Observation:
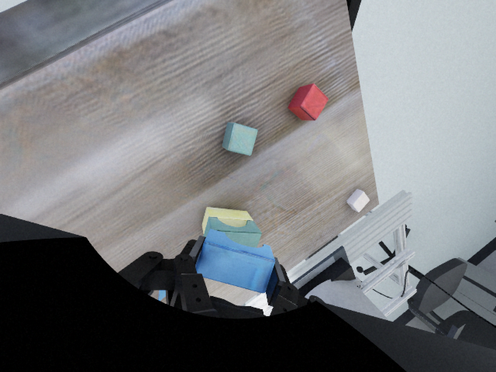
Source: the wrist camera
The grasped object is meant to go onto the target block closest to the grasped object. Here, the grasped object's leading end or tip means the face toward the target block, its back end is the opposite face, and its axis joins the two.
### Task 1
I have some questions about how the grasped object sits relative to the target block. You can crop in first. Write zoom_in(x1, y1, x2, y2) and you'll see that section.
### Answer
zoom_in(170, 180, 300, 310)
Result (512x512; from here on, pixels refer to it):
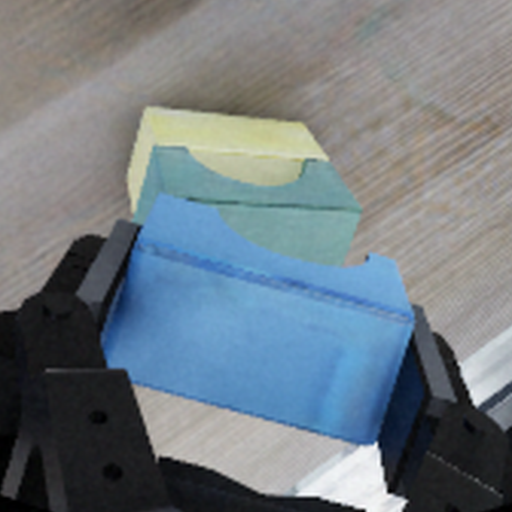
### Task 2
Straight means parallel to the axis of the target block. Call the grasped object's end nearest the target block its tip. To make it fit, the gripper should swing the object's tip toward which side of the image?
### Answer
Left
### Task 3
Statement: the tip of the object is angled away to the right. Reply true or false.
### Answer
true
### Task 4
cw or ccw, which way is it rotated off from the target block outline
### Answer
cw
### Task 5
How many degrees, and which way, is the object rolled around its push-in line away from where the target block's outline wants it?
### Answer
4° clockwise.
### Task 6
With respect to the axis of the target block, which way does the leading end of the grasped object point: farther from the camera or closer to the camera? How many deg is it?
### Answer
farther, 20°
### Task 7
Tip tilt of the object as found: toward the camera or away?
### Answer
As found, the tip is tilted 20° away from the camera.
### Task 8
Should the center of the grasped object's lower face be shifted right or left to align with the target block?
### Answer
right
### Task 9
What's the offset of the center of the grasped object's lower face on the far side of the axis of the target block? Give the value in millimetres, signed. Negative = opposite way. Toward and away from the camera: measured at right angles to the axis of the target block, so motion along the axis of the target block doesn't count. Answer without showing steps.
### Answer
-12.6
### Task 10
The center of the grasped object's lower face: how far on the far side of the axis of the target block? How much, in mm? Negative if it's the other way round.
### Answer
-12.6
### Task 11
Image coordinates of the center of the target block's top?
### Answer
(257, 248)
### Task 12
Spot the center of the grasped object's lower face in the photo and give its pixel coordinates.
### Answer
(260, 282)
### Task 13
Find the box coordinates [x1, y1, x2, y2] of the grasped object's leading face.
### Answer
[123, 191, 395, 370]
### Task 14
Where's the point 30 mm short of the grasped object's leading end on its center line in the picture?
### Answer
(259, 347)
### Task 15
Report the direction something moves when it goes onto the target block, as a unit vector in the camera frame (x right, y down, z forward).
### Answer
[-0.32, -0.34, 0.88]
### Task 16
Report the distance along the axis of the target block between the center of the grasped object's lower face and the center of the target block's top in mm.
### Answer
26.8 mm
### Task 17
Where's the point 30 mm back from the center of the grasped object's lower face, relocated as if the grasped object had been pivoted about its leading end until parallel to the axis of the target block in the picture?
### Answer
(298, 377)
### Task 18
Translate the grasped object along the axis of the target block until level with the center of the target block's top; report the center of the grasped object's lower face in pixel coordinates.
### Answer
(235, 219)
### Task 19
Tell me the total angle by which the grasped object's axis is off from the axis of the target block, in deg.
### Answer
22°
